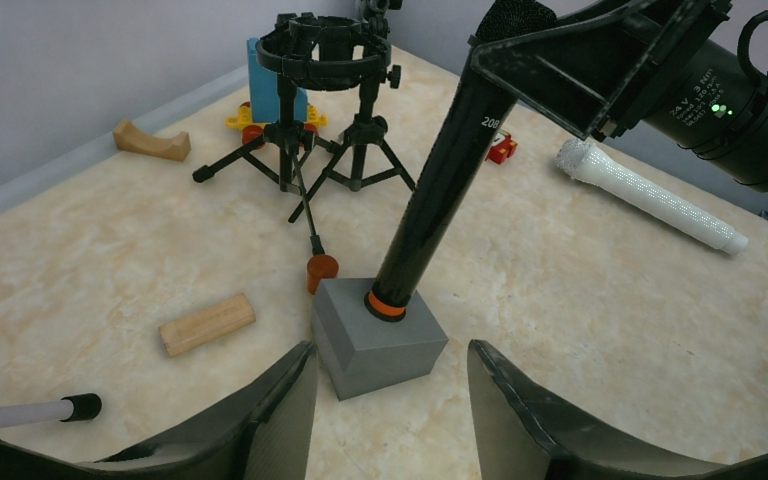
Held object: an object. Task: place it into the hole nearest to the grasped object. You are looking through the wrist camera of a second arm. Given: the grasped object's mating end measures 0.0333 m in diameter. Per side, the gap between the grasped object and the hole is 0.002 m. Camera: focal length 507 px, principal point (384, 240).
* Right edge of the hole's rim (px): (405, 316)

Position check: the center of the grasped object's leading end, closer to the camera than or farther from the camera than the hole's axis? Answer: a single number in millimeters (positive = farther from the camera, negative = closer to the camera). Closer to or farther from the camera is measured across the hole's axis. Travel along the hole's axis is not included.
+2
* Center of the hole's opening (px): (385, 305)
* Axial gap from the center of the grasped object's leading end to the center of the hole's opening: 1 mm

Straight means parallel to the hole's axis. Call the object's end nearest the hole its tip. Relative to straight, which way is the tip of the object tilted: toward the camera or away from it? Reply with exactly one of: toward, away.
toward
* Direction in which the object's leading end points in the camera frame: [-0.36, 0.81, 0.47]
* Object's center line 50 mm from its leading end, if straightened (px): (408, 257)
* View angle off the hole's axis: 52°
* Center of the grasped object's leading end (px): (385, 303)
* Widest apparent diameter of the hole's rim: 45 px
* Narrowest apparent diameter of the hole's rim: 28 px
